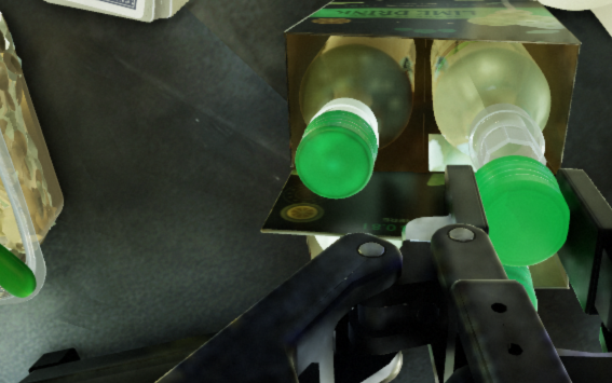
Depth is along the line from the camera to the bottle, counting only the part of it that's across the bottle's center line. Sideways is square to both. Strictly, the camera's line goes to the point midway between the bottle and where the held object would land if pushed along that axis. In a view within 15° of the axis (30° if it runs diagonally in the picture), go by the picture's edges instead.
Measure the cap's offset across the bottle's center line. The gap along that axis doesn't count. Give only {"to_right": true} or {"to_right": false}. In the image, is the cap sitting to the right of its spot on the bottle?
{"to_right": false}
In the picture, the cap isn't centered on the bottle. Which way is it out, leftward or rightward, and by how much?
Leftward, 3 mm
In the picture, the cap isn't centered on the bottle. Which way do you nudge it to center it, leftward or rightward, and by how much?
Rightward, 3 mm
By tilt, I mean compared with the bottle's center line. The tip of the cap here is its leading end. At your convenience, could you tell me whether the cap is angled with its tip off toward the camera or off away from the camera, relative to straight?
Toward
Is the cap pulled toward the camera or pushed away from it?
pulled
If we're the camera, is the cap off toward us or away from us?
toward us
